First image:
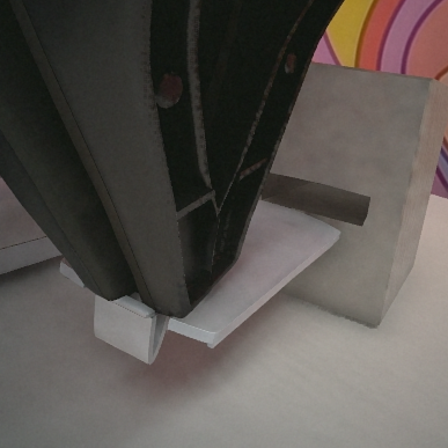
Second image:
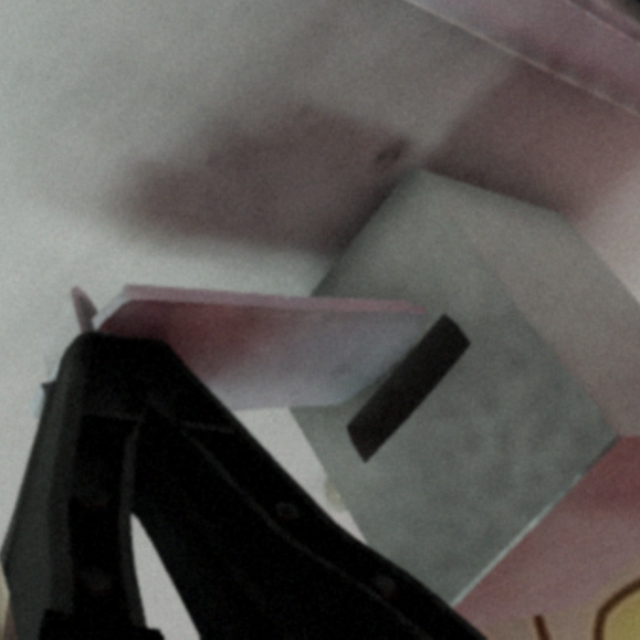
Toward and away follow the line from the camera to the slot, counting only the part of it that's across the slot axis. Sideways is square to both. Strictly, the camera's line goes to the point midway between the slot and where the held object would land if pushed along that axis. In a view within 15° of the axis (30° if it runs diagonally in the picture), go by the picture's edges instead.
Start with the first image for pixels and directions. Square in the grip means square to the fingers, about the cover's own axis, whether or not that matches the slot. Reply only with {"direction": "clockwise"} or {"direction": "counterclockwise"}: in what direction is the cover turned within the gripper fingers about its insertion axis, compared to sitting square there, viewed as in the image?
{"direction": "clockwise"}
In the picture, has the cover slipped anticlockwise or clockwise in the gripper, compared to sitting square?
clockwise
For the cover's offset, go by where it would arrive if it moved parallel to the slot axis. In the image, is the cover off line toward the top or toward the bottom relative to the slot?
Toward the bottom
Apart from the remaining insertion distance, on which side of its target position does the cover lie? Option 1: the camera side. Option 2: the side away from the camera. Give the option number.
2
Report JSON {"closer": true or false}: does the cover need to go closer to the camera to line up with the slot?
{"closer": true}
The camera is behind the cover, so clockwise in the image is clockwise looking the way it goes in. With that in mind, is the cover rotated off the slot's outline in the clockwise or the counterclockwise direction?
It's rotated off in the clockwise direction.
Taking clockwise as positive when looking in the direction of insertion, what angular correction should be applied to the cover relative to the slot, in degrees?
-6°
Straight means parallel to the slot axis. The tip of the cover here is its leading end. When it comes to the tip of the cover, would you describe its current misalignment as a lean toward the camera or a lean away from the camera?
Away
